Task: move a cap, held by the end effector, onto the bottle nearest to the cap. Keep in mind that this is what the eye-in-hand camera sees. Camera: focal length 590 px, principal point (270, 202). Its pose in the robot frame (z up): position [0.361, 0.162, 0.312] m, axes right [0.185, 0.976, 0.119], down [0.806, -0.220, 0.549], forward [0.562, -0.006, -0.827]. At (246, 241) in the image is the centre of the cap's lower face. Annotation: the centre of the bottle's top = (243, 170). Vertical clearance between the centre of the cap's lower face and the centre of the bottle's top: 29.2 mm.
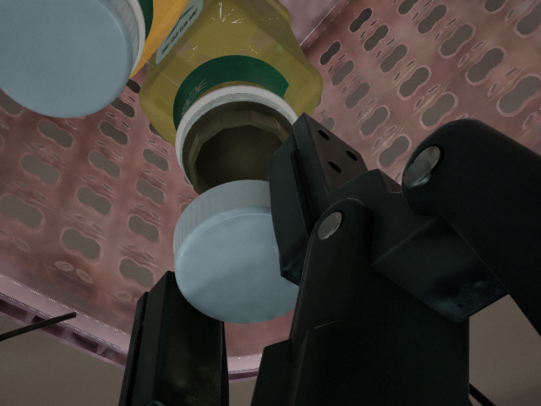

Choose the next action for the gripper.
Shift the cap 2.3 mm right and 4.6 mm toward the camera. Then slide it straight on.

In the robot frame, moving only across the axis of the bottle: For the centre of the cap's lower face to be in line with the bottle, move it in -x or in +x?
-x

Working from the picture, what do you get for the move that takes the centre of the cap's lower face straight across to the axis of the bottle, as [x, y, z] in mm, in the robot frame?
[-4.4, 2.7, 0.0]

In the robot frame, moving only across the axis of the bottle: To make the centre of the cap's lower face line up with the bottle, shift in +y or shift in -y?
+y

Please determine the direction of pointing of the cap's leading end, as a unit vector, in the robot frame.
[0.00, 0.01, -1.00]
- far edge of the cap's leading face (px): (254, 294)
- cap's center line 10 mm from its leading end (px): (249, 264)
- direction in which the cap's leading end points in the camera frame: [-0.11, -0.55, 0.83]
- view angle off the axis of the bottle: 30.6°
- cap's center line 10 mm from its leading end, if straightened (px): (249, 264)
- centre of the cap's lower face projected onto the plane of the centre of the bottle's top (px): (238, 184)
